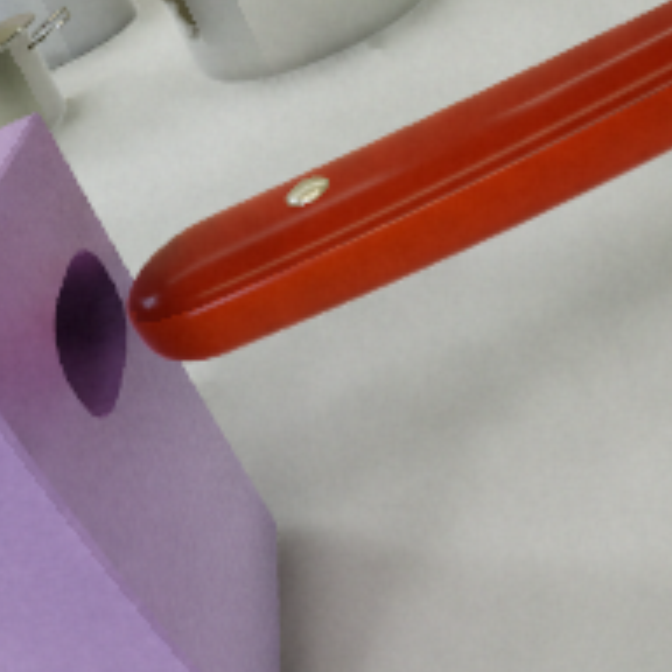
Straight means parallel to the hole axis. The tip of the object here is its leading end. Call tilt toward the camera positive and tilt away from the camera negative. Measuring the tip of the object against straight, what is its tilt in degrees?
-4°

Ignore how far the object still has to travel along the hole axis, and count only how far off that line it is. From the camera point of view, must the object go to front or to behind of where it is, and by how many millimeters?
To front, 5 mm

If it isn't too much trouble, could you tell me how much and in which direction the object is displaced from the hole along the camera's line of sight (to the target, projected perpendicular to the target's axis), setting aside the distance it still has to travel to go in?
5 mm away from the camera
